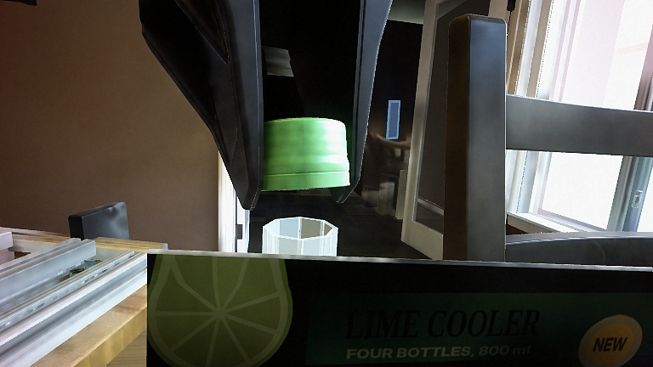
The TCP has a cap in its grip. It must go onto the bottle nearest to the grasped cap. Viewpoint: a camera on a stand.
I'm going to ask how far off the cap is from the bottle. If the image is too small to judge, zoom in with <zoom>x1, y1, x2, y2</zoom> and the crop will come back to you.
<zoom>230, 130, 390, 290</zoom>
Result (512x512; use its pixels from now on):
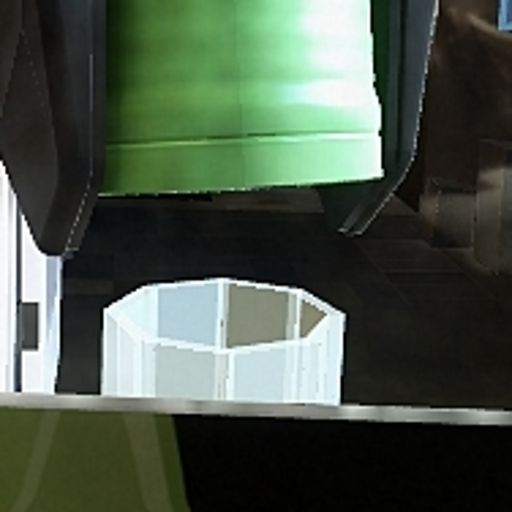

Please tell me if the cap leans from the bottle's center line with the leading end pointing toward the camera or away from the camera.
toward

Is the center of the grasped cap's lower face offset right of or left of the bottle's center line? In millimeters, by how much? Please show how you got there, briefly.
Leading end at (229, 185), bottle at (225, 312)
Gap along the axis ≈ 11.2 mm
Pushed straight on, it lands at (224, 312)
Its miss has a component of 1.4 px left
Scale that way ≈ 11.63 px/mm
Offset = 1.4 / 11.63 = 0.1 mm
Final answer: 0.1 mm left

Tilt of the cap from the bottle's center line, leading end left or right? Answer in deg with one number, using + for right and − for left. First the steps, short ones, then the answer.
Leading end at (229, 185)
10 mm back along its center line: (223, 66)
If it were straight, that would be at (234, 66)
The difference has a component of 11.3 px left
At about 12.06 px/mm, that's 11.3 / 12.06 = 0.9 mm
Its back end leans asin(0.9 / 10) = 5° that way, so its leading end points right
Final answer: +5

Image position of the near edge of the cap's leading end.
(226, 190)

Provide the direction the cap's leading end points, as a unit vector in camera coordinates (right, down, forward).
[0.05, 1.00, 0.02]

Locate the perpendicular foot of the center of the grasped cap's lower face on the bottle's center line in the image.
(231, 184)

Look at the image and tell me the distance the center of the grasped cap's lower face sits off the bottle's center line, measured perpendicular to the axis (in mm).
0.2
